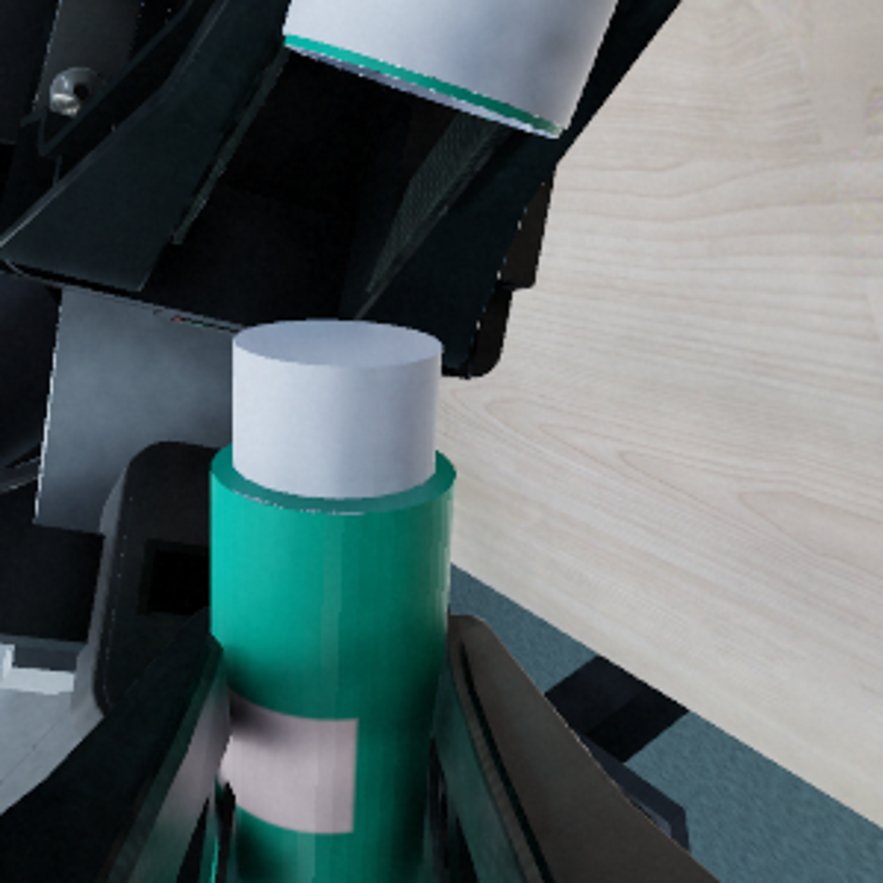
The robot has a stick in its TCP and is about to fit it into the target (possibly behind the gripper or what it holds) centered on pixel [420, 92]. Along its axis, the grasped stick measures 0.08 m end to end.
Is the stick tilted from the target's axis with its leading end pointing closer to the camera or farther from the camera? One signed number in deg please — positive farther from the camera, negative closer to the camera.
1

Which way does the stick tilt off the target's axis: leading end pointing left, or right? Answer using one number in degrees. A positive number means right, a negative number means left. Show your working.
Leading end at (338, 340)
50 mm back along its center line: (322, 792)
If it were straight, that would be at (194, 759)
The difference has a component of 131.1 px right
At about 9.2 px/mm, that's 131.1 / 9.2 = 14.2 mm
Its tail end leans asin(14.2 / 50) = 16° that way, so its leading end points left
Answer: -16

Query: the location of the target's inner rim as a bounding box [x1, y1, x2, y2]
[299, 50, 541, 133]

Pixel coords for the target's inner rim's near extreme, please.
(422, 87)

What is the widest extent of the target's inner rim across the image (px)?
255 px

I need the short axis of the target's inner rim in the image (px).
9 px

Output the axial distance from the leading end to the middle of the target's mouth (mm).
23.9 mm

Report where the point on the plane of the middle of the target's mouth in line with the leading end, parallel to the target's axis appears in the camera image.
(422, 94)

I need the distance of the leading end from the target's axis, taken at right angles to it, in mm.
4.6 mm
